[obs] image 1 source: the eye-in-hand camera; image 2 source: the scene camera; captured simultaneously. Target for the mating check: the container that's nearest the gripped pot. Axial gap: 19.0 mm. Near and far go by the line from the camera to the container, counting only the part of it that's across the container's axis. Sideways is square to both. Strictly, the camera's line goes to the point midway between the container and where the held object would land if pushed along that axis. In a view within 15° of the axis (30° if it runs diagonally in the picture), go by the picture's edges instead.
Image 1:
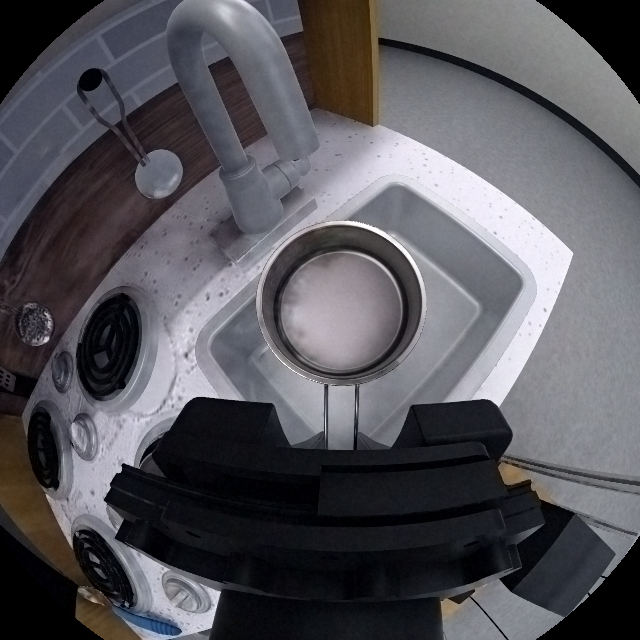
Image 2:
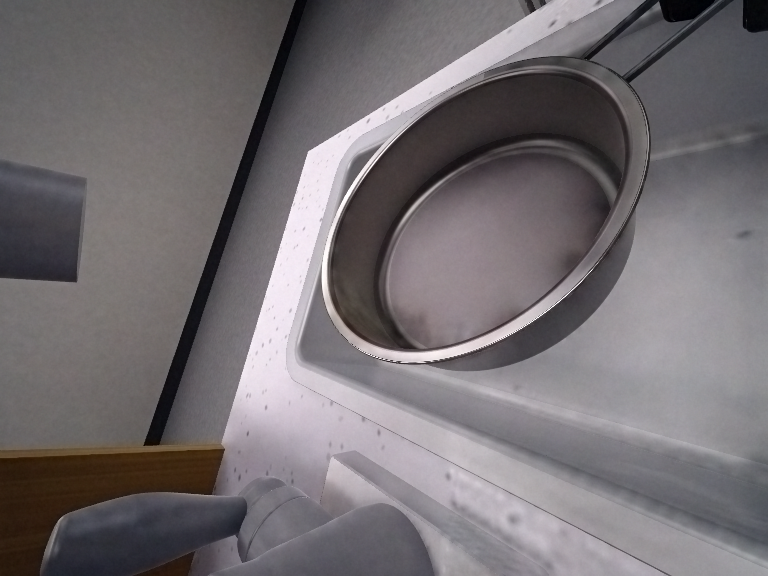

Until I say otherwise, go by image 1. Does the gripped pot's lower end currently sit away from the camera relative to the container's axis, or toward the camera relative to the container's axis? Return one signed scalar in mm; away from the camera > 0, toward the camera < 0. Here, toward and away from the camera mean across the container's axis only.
-7.9

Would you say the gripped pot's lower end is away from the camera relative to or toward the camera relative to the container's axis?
Toward

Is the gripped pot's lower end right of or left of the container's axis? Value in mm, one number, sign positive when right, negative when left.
-26.9

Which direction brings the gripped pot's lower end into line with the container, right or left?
Right

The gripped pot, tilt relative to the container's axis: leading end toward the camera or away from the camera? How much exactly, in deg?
Away, 7°

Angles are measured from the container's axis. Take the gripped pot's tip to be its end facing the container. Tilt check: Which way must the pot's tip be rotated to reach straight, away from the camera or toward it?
The tip must be rotated 7° toward the camera.

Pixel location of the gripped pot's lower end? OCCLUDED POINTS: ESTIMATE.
[341, 308]

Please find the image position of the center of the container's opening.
[379, 309]

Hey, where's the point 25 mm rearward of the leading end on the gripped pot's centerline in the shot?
[341, 298]

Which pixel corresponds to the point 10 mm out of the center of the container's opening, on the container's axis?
[381, 304]

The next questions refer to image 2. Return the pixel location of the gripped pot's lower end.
[477, 248]

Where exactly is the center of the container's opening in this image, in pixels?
[458, 235]

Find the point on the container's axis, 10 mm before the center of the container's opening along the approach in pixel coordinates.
[446, 226]

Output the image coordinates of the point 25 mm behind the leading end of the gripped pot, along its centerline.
[441, 207]

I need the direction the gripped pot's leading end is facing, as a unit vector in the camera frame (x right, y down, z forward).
[0.63, 0.41, 0.66]

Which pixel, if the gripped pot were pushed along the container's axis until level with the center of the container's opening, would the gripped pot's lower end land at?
[502, 265]

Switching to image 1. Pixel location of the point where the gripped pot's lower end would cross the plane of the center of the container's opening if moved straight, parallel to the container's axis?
[342, 317]
